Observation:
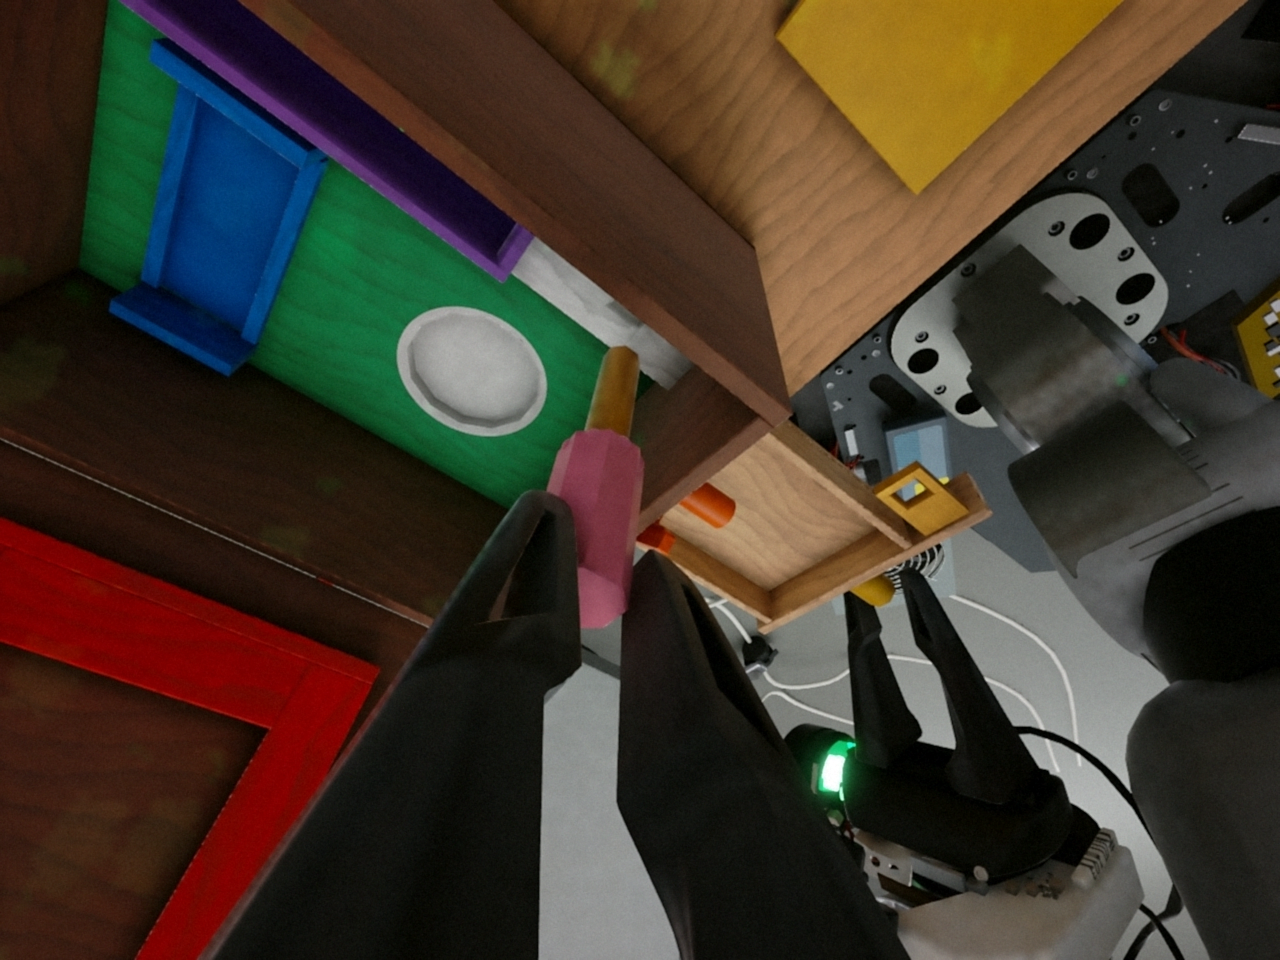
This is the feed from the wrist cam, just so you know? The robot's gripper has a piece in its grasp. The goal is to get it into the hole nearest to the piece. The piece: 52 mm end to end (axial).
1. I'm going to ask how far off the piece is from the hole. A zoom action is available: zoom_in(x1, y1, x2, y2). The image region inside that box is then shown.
zoom_in(530, 190, 800, 460)
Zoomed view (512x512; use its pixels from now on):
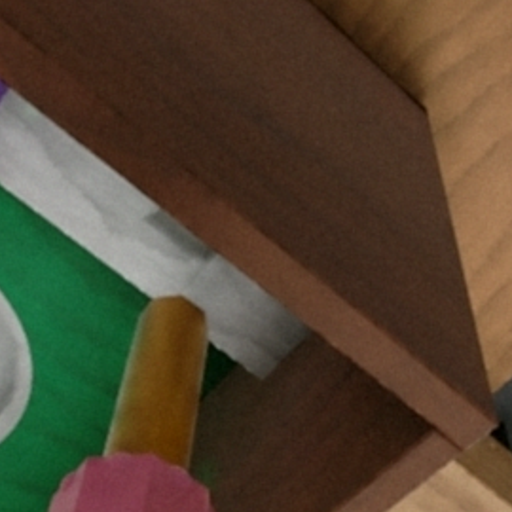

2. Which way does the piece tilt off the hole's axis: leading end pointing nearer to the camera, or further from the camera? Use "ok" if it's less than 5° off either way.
ok

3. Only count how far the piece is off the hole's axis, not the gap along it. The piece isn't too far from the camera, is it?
No, it isn't.

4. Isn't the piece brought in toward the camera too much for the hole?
Yes

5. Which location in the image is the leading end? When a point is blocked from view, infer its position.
(177, 309)

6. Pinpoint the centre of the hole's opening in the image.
(198, 214)

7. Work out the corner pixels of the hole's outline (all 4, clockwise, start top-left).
(192, 163), (249, 210), (203, 261), (147, 217)

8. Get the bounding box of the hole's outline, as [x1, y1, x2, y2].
[147, 163, 249, 261]

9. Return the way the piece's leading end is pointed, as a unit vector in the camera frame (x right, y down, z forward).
[0.08, -0.67, 0.74]

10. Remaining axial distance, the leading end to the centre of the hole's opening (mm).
28 mm

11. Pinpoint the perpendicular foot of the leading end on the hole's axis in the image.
(176, 343)

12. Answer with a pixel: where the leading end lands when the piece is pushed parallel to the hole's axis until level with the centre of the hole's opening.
(199, 183)

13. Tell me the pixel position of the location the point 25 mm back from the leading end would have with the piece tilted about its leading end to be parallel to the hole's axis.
(147, 479)
